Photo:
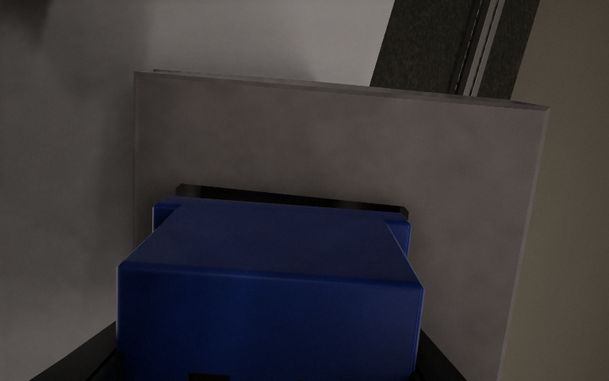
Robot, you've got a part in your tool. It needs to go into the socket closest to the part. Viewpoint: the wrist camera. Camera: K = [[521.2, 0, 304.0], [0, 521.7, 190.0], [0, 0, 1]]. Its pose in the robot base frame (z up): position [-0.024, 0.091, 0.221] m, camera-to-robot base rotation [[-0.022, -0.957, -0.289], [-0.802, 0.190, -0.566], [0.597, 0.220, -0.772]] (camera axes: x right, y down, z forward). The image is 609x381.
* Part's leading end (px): [277, 300]
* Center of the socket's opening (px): [283, 289]
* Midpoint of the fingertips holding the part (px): [272, 339]
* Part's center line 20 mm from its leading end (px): [272, 342]
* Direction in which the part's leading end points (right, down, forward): [0.00, -0.20, 0.98]
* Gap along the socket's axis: 9 mm
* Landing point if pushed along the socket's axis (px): [283, 285]

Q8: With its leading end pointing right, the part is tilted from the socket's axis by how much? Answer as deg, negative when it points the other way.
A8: -5

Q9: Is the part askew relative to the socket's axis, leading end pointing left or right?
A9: Left

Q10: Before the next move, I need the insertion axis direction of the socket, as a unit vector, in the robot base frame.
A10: [-0.08, -0.68, -0.73]

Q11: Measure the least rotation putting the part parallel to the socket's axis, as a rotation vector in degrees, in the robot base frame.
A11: [-6, 0, 1]

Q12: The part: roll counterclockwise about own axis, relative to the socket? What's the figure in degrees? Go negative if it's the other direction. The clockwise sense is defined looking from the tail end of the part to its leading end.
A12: 0

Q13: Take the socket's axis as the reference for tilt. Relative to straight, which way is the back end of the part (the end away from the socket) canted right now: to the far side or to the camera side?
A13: Camera side

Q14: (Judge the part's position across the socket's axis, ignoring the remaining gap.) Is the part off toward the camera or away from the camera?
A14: toward the camera

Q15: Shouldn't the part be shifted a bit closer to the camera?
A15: No
